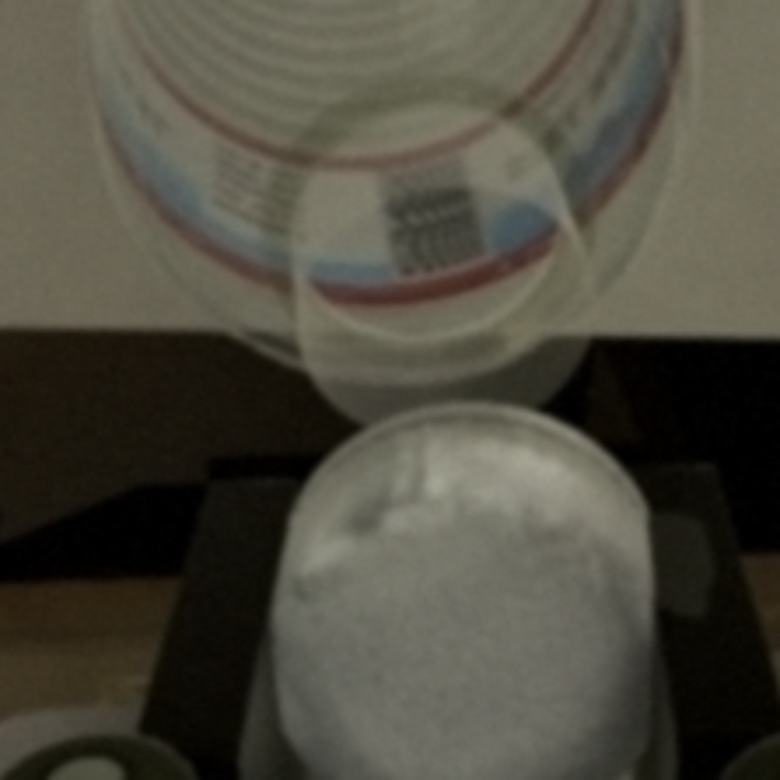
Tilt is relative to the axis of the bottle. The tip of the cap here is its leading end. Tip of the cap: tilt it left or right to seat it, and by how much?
Left by 6.5°

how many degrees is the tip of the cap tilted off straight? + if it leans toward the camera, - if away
-13.5°

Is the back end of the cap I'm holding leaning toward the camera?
Yes.

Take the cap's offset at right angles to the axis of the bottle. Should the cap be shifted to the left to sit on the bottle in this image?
No

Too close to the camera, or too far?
Too far.

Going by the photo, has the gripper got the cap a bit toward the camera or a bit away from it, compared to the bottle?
A bit away from the camera, 9.1 mm.

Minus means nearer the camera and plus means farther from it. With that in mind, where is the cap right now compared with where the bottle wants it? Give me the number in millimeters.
+9.1 mm
